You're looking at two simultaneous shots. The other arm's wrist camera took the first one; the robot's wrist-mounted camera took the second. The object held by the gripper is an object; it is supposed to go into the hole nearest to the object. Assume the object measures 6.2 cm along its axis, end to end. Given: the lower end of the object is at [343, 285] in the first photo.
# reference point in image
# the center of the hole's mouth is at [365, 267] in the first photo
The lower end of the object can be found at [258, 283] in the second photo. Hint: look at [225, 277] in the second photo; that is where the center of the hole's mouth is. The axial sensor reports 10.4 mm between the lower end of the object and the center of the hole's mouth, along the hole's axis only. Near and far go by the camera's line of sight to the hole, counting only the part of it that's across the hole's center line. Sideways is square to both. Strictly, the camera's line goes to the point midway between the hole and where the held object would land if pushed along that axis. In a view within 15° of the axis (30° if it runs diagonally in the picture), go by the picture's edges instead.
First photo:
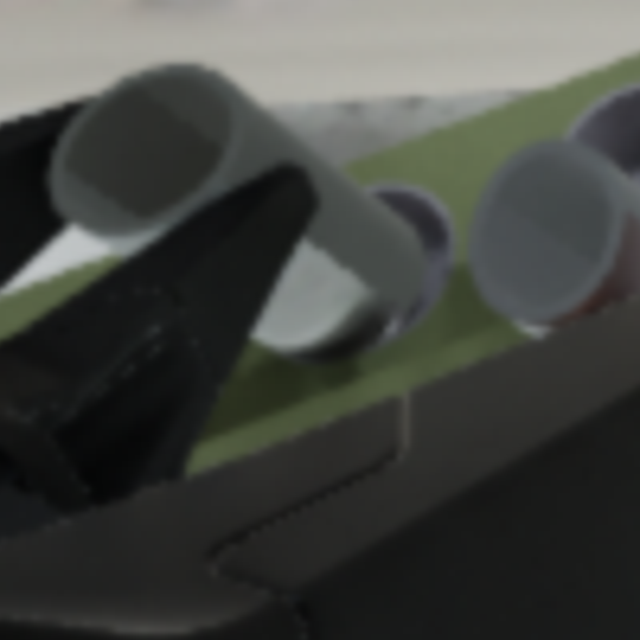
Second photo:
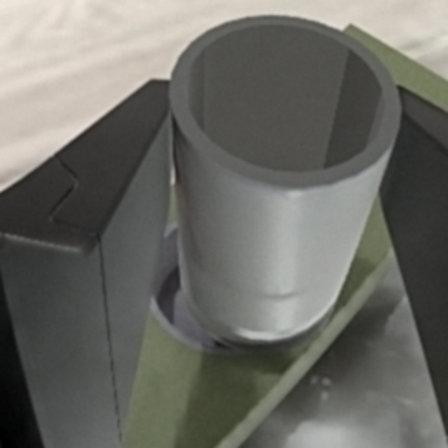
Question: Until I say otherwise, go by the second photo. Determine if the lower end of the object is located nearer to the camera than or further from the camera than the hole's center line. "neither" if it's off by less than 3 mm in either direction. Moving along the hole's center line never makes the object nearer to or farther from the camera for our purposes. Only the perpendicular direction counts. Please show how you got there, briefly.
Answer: The second photo: leading end at [258, 283], hole at [225, 277]
The first photo: leading end at [343, 285], hole at [365, 267]
Let g be the gap along the axis, d the offset away from the second photo's camera, and s the offset to the right in the second photo
s ≈ 7.6 mm
In the second photo it looks -0.9 mm out along the axis: 0.41 g + 0.91 d - 0.05 s = -0.9
In the first photo it looks 0.8 mm out along the axis: 0.64 g - 0.77 s = 0.8
Solving: g = 10.4 mm, d = -5.3 mm
Final answer: Nearer

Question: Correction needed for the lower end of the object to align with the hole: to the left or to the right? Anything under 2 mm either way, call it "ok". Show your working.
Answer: Leading end at [258, 283], hole at [225, 277]
Gap along the axis ≈ 10.4 mm
Pushed straight in, it lands at [256, 300]
Its miss has a component of 32.4 px to the right
Scale that way ≈ 4.29 px/mm
Offset = 32.4 / 4.29 = 7.6 mm
Final answer: Left

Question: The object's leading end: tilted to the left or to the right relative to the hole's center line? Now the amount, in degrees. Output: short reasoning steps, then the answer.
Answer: Leading end at [258, 283]
50 mm back along its center line: [278, 143]
If it were straight, that would be at [276, 154]
The difference has a component of 1.7 px to the right
At about 6.34 px/mm, that's 1.7 / 6.34 = 0.3 mm
Its rear end leans asin(0.3 / 50) = 0° that way
Final answer: 0°

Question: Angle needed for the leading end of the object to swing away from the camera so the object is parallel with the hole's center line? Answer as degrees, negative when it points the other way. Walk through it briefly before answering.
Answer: If it were straight, the object would be seen about 24° from end-on
It's seen about 26° from end-on
Its rear end leans 26 - 24 = 2° further from the camera, so its leading end points nearer to the camera
Final answer: +2
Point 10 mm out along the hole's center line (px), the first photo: [338, 249]
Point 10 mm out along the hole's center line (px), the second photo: [226, 259]
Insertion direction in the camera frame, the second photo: [-0.01, 0.68, 0.73]
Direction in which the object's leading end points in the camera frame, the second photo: [-0.02, 0.71, 0.70]
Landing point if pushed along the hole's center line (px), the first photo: [372, 303]

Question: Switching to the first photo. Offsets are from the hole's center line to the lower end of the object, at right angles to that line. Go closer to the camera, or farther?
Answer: Farther.
